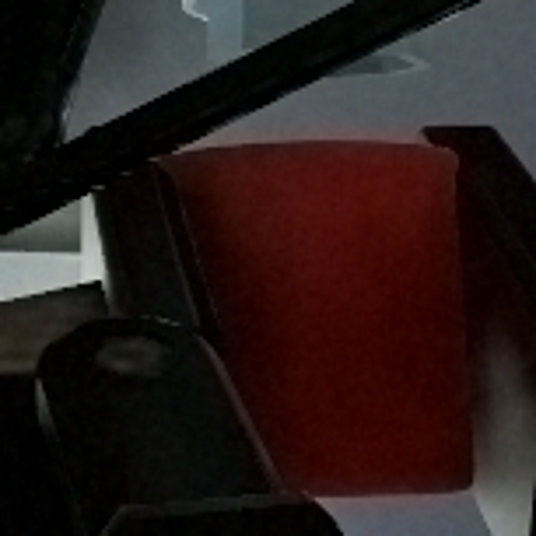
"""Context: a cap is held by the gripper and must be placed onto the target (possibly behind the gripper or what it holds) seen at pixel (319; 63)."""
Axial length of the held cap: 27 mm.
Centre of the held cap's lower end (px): [297, 161]
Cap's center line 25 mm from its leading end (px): [315, 472]
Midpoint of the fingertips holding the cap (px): [282, 233]
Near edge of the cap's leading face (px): [296, 140]
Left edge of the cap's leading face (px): [140, 167]
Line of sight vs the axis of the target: 82.1 degrees
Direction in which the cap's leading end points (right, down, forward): [-0.01, -0.97, 0.26]
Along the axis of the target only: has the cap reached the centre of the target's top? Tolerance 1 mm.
No
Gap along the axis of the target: 8 mm
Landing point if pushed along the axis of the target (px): [297, 64]
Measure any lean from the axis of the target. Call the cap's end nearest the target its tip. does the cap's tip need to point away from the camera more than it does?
no
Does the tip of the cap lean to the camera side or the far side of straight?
It leans to the far side, by 2.1°.
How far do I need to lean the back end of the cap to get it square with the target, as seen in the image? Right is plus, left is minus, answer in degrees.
-3.6°
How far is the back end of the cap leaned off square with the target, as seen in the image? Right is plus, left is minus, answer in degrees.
3.6°
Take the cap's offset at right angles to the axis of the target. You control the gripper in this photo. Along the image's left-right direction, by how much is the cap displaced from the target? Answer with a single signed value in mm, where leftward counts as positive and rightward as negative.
+2 mm
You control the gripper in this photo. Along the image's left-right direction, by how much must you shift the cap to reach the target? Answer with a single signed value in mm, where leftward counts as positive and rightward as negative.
-2 mm
